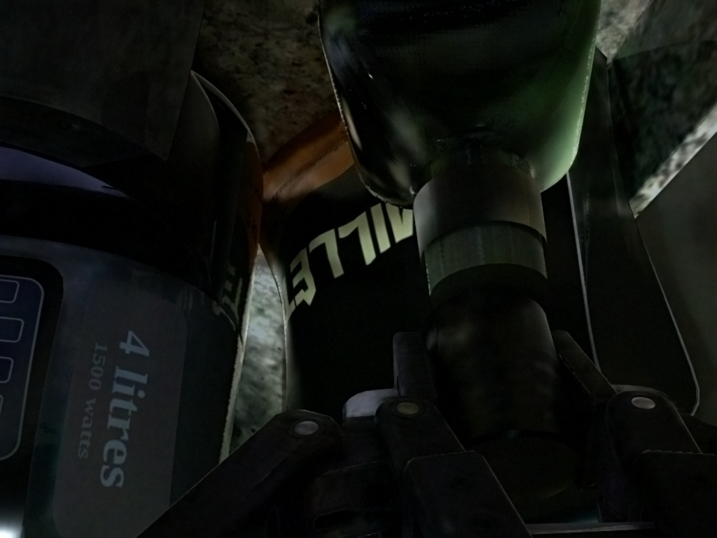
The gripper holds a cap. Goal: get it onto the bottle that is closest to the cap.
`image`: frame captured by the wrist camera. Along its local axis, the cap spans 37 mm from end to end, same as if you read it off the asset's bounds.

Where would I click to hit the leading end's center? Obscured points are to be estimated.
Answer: (482, 332)
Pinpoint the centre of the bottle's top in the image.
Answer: (488, 293)
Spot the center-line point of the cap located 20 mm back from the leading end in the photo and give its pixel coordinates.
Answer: (495, 402)
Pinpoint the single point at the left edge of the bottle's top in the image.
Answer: (429, 300)
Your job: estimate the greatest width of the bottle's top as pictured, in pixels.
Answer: 119
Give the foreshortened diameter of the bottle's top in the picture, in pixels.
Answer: 55
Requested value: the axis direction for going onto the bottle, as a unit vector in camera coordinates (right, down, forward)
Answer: [-0.02, -0.86, 0.51]
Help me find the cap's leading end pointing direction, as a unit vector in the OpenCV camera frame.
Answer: [-0.01, -0.71, 0.71]
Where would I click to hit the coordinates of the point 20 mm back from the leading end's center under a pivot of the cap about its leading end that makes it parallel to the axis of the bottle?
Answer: (492, 412)
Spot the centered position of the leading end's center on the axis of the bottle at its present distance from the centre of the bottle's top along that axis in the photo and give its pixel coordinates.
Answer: (491, 314)
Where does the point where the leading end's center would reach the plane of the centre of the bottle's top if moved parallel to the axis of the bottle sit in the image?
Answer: (480, 312)
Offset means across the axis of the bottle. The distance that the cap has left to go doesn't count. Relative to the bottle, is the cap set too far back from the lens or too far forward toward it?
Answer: Too far back from the lens, 9.3 mm.
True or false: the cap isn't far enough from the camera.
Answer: False
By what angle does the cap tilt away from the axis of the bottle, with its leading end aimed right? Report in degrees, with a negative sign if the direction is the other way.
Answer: -3
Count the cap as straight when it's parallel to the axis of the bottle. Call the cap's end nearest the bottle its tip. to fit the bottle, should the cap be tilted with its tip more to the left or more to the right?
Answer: right
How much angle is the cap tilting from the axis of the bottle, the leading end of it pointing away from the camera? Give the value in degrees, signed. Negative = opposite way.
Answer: 14
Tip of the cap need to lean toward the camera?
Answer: Yes
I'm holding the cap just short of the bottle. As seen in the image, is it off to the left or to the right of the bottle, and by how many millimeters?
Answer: To the left, 2.6 mm
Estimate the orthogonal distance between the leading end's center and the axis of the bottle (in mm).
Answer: 9.6
